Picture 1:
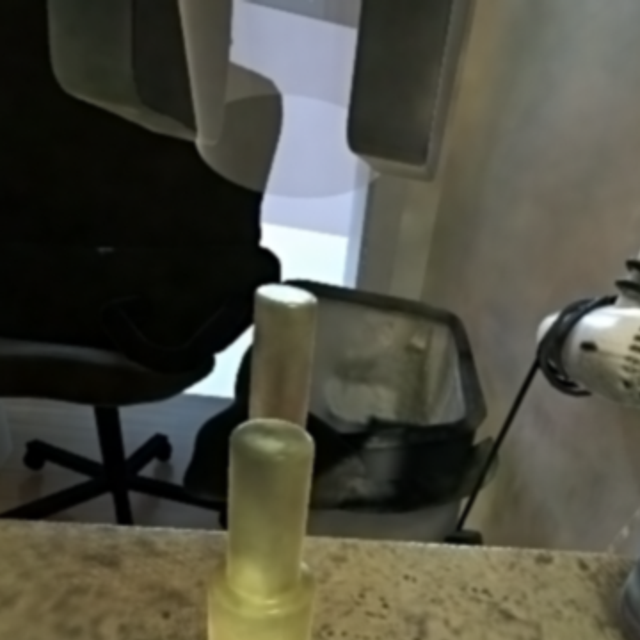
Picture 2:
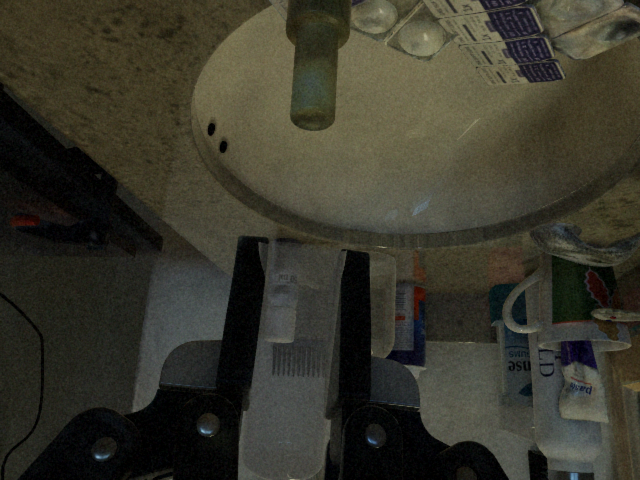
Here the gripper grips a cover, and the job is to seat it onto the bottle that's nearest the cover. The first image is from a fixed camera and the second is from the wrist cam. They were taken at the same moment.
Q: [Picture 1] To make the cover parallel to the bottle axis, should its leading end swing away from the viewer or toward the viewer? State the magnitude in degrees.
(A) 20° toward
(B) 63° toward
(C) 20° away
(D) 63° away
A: A
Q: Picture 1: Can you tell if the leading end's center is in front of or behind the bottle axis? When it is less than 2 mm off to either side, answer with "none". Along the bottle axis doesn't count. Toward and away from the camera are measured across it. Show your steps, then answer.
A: Picture 1: leading end at [293, 143], bottle at [273, 436]
Picture 2: leading end at [302, 245], bottle at [312, 121]
Let g be the gap along the axis, d the offset away from picture 1's camera, and s the offset to the right in picture 1
s ≈ 0.3 mm
In picture 1 it looks 32.5 mm out along the axis: 0.87 g + 0.49 d = 32.5
In picture 2 it looks 29.3 mm out along the axis: 0.86 g - 0.5 d - 0.09 s = 29.3
Solving: g = 35.8 mm, d = 2.8 mm
Final answer: Behind
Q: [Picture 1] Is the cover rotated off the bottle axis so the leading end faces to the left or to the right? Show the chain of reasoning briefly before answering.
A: Leading end at [293, 143]
10 mm back along its center line: [291, 36]
If it were straight, that would be at [300, 30]
The difference has a component of 9.1 px to the left
At about 10.26 px/mm, that's 9.1 / 10.26 = 0.9 mm
Its back end leans asin(0.9 / 10) = 5° that way, so its leading end points to the right
Final answer: Right
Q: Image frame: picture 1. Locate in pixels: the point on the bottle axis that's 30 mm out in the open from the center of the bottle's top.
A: [287, 204]
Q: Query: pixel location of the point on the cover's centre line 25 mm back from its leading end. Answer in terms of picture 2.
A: [292, 348]
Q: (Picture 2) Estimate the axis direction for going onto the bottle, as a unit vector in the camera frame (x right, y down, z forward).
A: [0.06, -0.95, 0.32]
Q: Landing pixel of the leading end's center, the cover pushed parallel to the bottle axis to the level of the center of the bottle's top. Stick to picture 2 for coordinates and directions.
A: [312, 116]
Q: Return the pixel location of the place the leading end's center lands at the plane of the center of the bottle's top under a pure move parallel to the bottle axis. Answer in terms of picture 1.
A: [275, 427]
